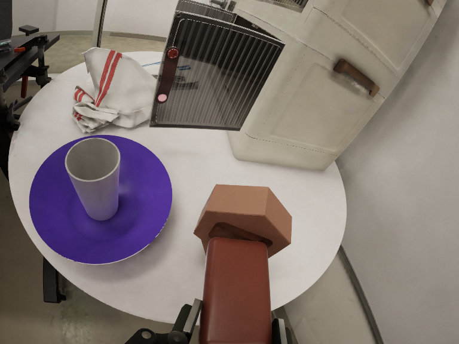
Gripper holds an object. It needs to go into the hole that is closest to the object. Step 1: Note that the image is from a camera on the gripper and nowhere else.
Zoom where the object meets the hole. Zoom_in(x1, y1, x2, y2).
zoom_in(140, 164, 320, 344)
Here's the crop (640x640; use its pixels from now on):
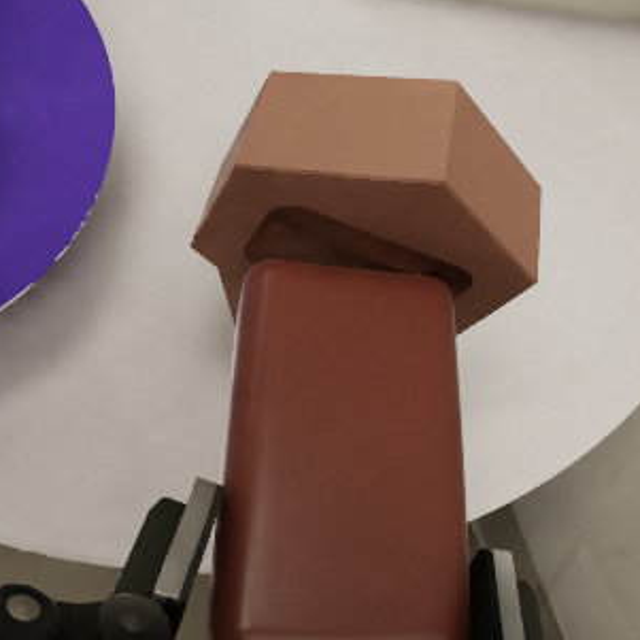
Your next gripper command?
Swing the object's tail end 10° left, pivoting on its leading end. Twist it 12° clockwise, as seen from its tail end. Move the object 2.2 mm right. Then slide it straight in.
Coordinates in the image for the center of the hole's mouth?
[355, 269]
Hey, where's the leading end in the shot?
[342, 288]
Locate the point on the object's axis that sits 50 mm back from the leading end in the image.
[338, 465]
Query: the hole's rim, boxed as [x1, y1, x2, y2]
[235, 196, 485, 326]
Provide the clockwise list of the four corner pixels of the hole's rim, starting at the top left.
[279, 196], [485, 276], [416, 326], [235, 259]
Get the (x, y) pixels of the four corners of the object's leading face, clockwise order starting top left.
[260, 252], [443, 272], [414, 318], [249, 301]
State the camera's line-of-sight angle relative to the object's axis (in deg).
62°
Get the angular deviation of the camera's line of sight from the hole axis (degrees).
61°
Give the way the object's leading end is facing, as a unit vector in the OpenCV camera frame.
[0.04, -0.66, 0.75]
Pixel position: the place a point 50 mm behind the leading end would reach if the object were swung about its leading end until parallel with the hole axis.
[300, 461]
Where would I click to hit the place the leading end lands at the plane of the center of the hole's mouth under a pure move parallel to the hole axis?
[348, 265]
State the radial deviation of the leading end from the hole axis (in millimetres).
2.7 mm
